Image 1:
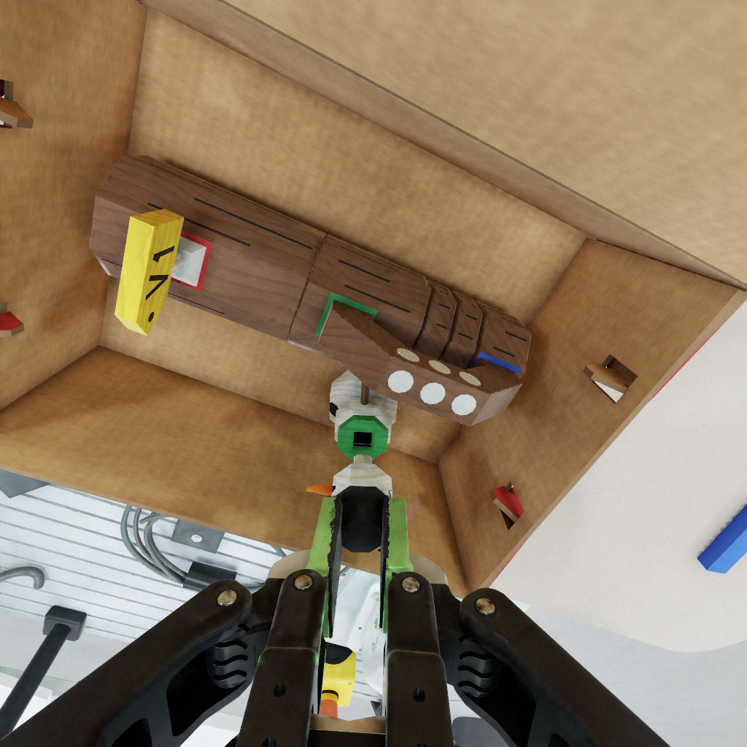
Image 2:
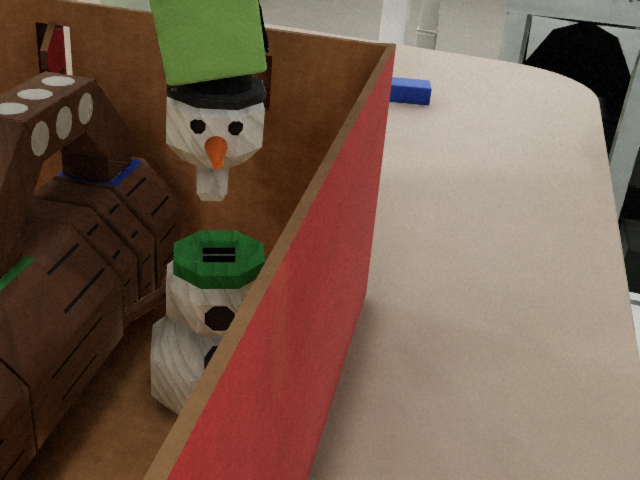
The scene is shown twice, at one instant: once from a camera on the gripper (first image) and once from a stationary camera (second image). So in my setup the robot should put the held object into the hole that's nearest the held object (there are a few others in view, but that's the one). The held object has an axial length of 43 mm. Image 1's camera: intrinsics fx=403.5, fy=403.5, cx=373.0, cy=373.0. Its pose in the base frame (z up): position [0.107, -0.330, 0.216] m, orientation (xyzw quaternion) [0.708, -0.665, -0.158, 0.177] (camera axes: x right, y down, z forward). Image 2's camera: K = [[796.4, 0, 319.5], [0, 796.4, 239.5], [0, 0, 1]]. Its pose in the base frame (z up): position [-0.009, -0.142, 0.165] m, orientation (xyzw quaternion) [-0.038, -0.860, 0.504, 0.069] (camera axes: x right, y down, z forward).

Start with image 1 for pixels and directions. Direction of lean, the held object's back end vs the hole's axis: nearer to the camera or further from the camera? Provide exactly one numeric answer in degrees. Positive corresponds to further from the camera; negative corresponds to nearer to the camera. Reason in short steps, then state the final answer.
If it were straight, the held object would be seen about 39° from end-on
It's seen about 41° from end-on
Its back end leans 41 - 39 = 2° further from the camera, so its leading end points nearer to the camera
Answer: 2
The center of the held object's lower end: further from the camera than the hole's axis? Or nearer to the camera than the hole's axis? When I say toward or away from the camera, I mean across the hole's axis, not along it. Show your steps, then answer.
Image 1: leading end at (362, 458), hole at (362, 440)
Image 2: leading end at (211, 196), hole at (219, 251)
Let g be the gap along the axis, d the offset away from image 1's camera, and s the offset to the right in image 1
s ≈ 0.3 mm
In image 1 it looks 8.1 mm out along the axis: 0.6 g + 0.8 d = 8.1
In image 2 it looks 14.6 mm out along the axis: 0.86 g + 0.04 d + 0.5 s = 14.6
Solving: g = 16.9 mm, d = -2.6 mm
Answer: nearer
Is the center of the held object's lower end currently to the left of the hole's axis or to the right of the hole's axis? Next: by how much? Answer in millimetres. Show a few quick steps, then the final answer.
Leading end at (362, 458), hole at (362, 440)
Gap along the axis ≈ 16.8 mm
Pushed straight in, it lands at (363, 436)
Its miss has a component of 0.5 px to the right
Scale that way ≈ 2.01 px/mm
Offset = 0.5 / 2.01 = 0.2 mm
Answer: right, 0.2 mm
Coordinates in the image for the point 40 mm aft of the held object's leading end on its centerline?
(361, 530)
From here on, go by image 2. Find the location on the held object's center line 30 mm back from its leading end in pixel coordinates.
(216, 89)
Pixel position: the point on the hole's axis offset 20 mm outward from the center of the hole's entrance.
(220, 186)
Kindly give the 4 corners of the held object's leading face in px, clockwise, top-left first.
(198, 191), (223, 191), (224, 202), (198, 202)
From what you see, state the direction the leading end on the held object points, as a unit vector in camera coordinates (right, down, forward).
[-0.11, 0.87, 0.48]
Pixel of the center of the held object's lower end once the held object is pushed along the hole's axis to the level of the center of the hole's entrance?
(210, 251)
